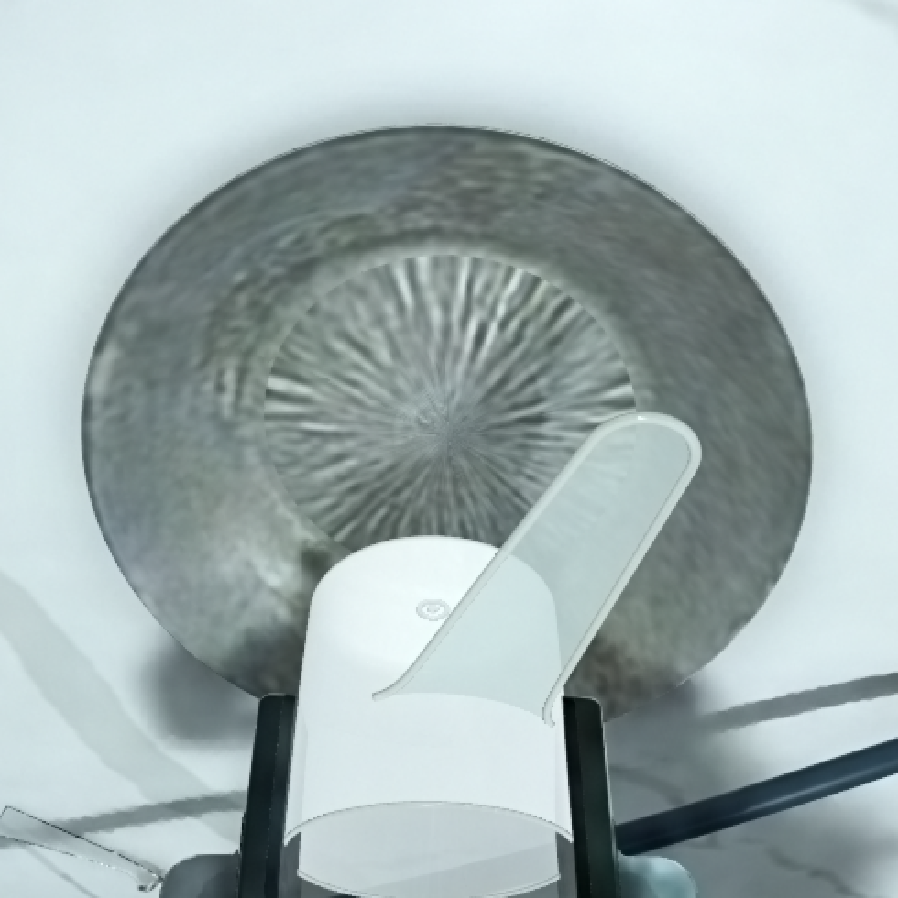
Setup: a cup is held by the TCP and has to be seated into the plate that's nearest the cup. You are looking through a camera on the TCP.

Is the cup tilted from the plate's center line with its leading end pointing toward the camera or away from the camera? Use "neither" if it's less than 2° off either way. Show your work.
If it were straight, the cup would be seen about 42° from end-on
It's seen about 54° from end-on
Its back end leans 54 - 42 = 12° away from the camera, so its leading end points toward the camera
So: Toward
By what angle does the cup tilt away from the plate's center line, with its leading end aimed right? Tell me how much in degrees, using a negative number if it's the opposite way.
-5
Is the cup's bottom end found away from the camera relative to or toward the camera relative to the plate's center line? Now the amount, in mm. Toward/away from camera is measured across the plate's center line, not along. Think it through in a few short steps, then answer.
Leading end at (433,607), plate at (437,505)
Gap along the axis ≈ 6.8 mm
Pushed straight in, it lands at (435,583)
Its miss has a component of 77.8 px away from the camera
Scale that way ≈ 4.34 px/mm
Offset = 77.8 / 4.34 = 17.9 mm
So: Away, 17.9 mm
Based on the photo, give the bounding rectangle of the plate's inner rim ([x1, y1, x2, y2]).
[88, 134, 806, 742]
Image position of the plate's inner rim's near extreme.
(494,135)
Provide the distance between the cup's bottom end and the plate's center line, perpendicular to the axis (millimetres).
18.0 mm
